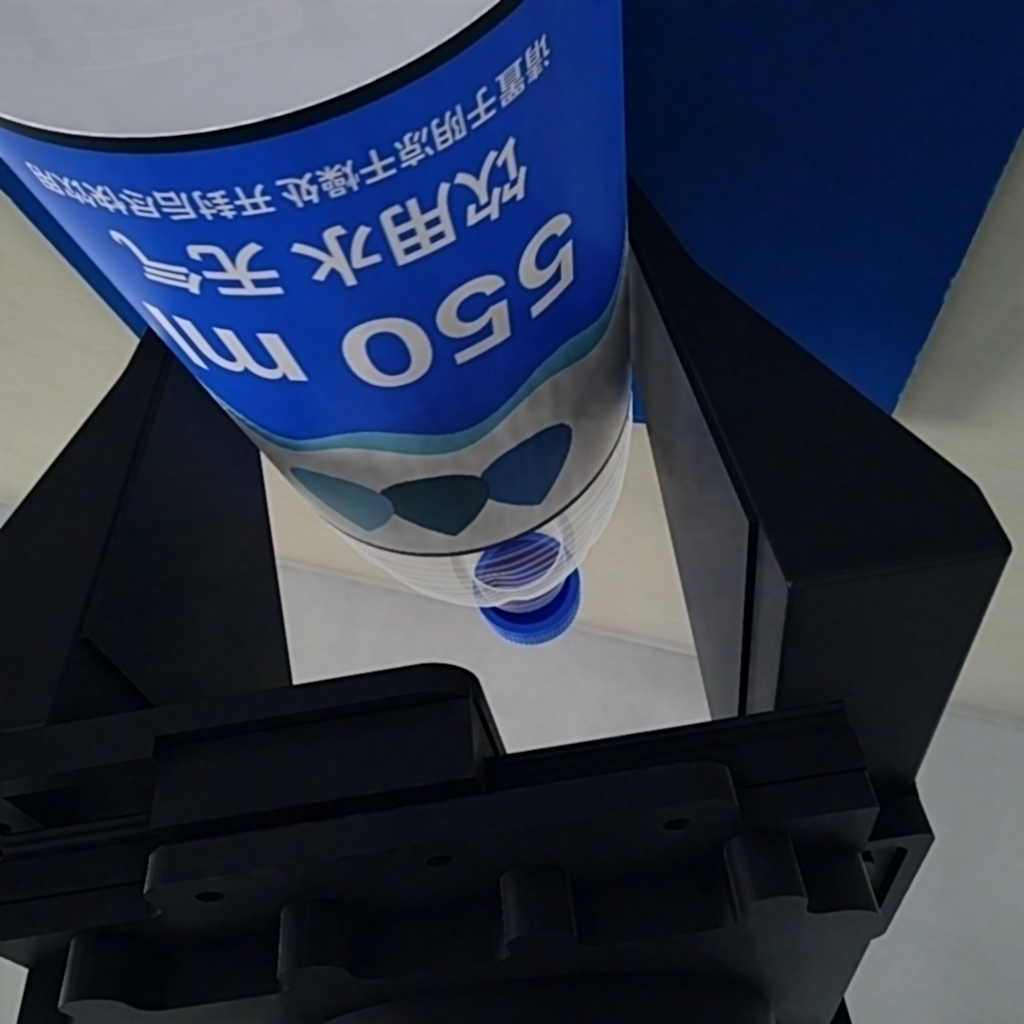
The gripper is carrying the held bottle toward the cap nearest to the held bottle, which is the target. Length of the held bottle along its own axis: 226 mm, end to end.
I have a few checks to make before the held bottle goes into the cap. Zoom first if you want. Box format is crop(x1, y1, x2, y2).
crop(340, 350, 690, 700)
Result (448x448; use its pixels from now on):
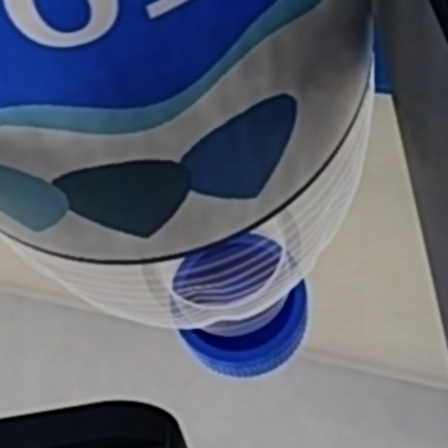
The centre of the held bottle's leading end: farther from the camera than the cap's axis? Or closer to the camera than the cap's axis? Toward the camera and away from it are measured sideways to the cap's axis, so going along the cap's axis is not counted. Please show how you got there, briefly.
Leading end at (231, 278), cap at (237, 295)
Gap along the axis ≈ 21.2 mm
Pushed straight in, it lands at (241, 309)
Its miss has a component of 14.5 px closer to the camera
Scale that way ≈ 4.16 px/mm
Offset = 14.5 / 4.16 = 3.5 mm
Answer: closer
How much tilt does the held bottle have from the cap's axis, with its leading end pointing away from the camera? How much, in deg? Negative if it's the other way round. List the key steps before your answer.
If it were straight, the held bottle would be seen about 21° from end-on
It's seen about 20° from end-on
Its rear end leans 21 - 20 = 1° closer to the camera, so its leading end points farther from the camera
Answer: +1
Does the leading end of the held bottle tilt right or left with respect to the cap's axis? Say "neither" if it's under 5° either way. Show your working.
Leading end at (231, 278)
50 mm back along its center line: (194, 185)
If it were straight, that would be at (197, 181)
The difference has a component of 4.6 px left
At about 5.83 px/mm, that's 4.6 / 5.83 = 0.8 mm
Its rear end leans asin(0.8 / 50) = 1° that way, so its leading end points right
Answer: neither
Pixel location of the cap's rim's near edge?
(255, 348)
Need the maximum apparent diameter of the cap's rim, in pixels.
114 px
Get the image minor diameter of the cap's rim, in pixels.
107 px
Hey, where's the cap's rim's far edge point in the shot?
(220, 245)
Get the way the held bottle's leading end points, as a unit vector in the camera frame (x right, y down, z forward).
[0.13, 0.37, 0.92]
